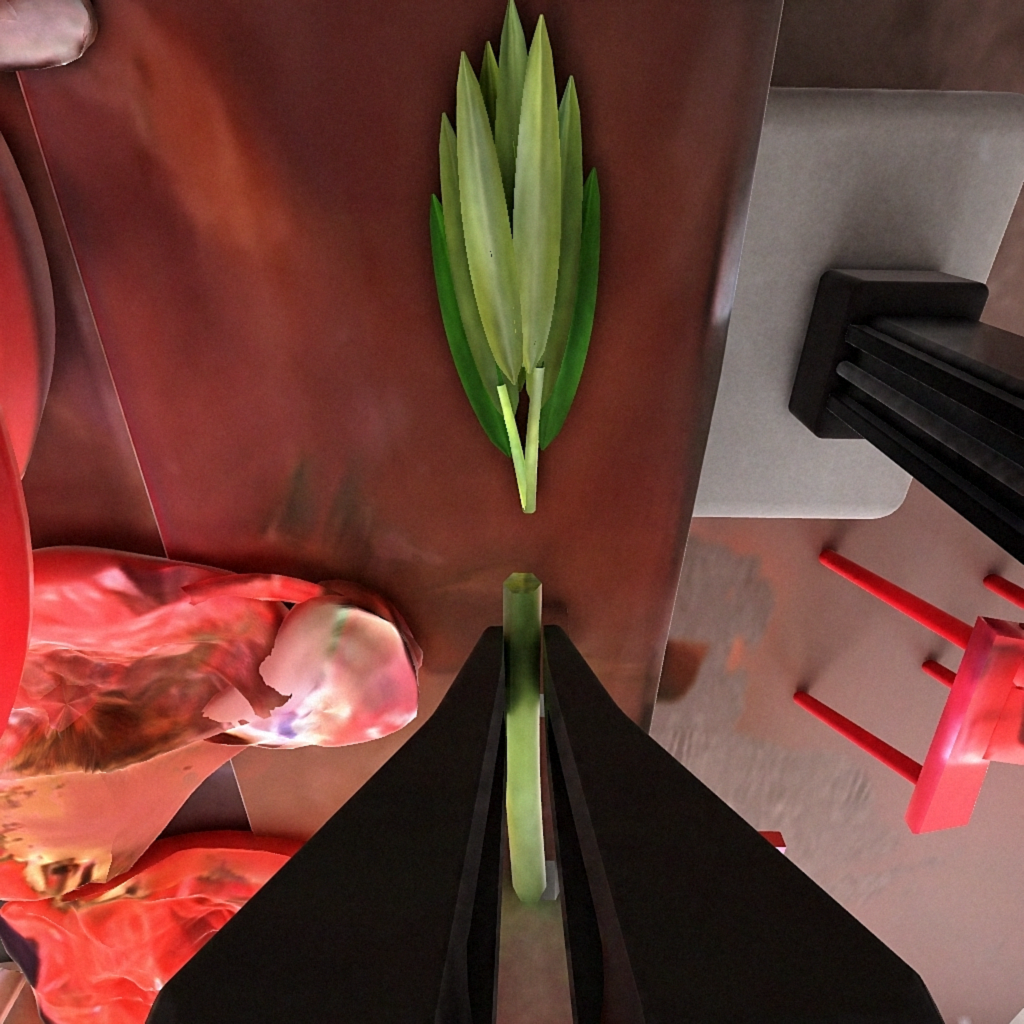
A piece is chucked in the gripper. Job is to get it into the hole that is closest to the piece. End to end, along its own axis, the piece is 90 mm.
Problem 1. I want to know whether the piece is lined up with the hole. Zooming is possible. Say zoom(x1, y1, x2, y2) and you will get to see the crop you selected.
zoom(460, 800, 610, 950)
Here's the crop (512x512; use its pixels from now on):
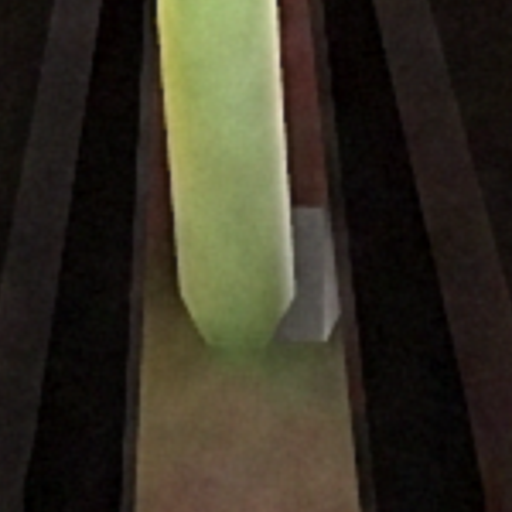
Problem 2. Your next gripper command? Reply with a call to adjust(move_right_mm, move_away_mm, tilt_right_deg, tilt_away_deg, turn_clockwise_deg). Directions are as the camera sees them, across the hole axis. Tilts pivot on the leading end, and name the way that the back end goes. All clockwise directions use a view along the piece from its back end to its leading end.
adjust(3.3, 1.6, 0, 1, 0)
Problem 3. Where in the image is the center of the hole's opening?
(283, 271)
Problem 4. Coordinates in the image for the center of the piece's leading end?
(237, 294)
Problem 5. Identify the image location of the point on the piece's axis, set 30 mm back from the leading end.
(230, 29)
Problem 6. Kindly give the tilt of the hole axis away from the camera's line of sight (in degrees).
29°
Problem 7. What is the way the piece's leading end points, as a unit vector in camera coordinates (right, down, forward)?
[0.03, 0.86, 0.51]
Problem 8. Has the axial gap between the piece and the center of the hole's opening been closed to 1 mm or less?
yes
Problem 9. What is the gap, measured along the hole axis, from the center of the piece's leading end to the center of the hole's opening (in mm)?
0.2 mm
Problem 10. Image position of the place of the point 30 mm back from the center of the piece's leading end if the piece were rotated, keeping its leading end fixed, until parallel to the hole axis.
(226, 23)
